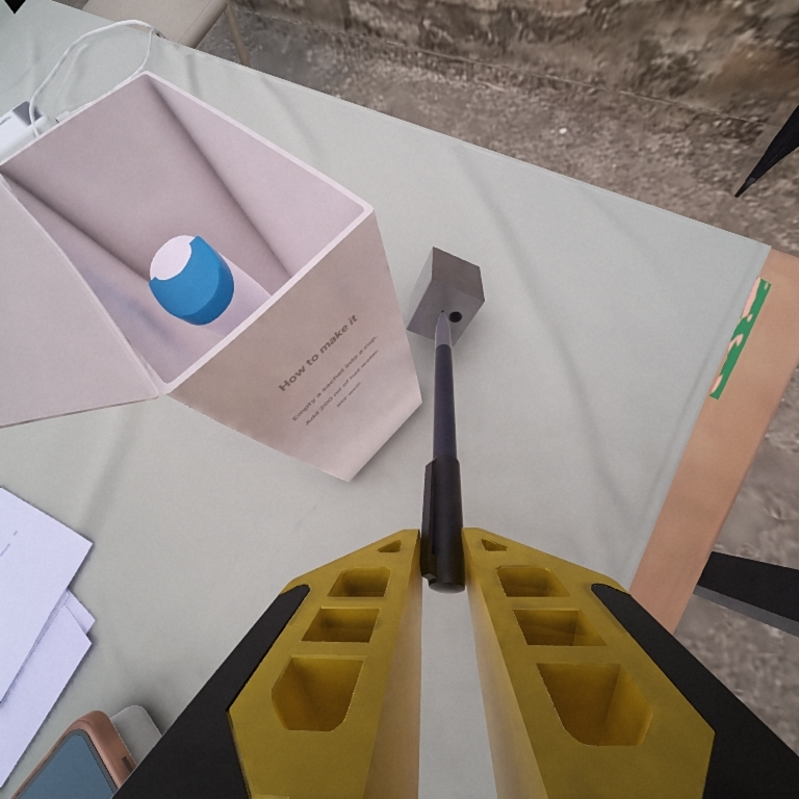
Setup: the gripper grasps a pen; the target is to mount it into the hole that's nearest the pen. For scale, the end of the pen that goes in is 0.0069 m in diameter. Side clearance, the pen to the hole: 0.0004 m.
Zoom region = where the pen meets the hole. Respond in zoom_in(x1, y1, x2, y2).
zoom_in(400, 260, 510, 370)
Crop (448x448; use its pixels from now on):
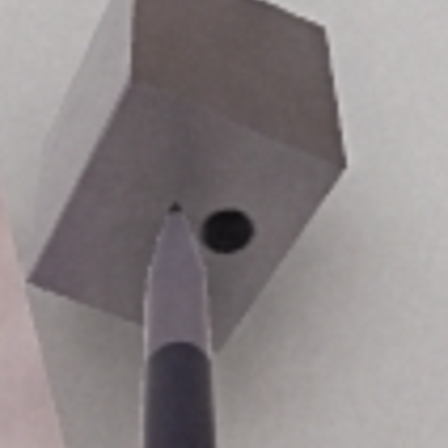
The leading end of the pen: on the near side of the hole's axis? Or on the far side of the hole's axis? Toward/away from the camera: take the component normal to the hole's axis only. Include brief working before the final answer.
Leading end at x=175, y=204, hole at x=227, y=231
Gap along the axis ≈ 1.2 mm
Pushed straight in, it lands at x=175, y=199
Its miss has a component of 35.6 px to the near side
Scale that way ≈ 5.74 px/mm
Offset = 35.6 / 5.74 = 6.2 mm
Answer: Near side
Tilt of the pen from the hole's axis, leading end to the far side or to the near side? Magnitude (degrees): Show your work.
If it were straight, the pen would be seen about 34° from end-on
It's seen about 29° from end-on
Its back end leans 34 - 29 = 5° to the near side, so its leading end points to the far side
Answer: Far side, 5°
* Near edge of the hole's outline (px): x=227, y=209
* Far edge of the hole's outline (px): x=227, y=253
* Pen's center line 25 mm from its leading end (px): x=176, y=297
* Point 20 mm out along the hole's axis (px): x=230, y=315
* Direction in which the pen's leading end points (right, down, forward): [0.09, -0.70, 0.71]
